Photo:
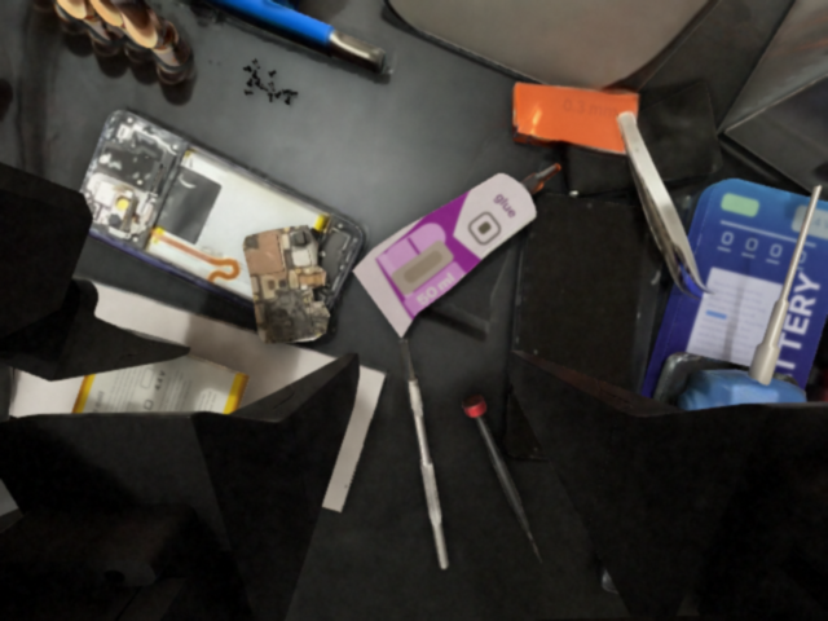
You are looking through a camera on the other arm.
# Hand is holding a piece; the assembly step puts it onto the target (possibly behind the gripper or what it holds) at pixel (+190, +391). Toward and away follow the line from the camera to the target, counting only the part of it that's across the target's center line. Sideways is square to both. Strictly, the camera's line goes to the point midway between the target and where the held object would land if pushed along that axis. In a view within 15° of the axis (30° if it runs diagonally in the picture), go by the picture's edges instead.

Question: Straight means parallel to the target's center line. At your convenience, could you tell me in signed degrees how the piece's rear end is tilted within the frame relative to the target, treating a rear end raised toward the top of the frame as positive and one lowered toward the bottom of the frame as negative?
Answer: +8°

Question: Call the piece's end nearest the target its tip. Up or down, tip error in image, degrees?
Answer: Down 8°

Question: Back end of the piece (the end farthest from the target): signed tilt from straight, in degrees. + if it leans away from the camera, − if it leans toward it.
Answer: 3°
